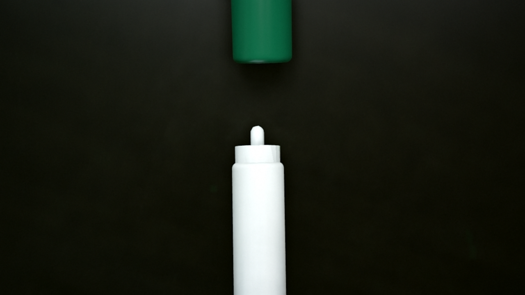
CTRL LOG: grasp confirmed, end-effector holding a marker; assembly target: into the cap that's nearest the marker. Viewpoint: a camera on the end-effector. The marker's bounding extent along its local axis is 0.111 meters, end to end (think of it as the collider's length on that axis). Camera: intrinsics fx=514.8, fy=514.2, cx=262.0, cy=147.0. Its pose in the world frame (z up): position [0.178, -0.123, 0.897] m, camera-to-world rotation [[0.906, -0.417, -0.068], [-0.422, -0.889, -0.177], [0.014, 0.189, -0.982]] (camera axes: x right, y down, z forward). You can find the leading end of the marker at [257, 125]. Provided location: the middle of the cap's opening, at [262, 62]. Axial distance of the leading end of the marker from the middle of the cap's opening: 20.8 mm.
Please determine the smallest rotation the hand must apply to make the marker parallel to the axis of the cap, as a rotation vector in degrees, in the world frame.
[13, -6, 0]

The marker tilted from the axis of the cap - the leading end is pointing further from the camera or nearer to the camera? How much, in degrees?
14 degrees further

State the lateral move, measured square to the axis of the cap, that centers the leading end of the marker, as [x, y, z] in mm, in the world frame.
[2.1, -0.9, 0.4]
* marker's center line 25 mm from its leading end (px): [258, 201]
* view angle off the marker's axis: 85 degrees
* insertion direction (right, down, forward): [-0.02, -0.98, -0.20]
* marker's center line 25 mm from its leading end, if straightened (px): [258, 198]
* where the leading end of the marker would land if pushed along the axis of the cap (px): [255, 62]
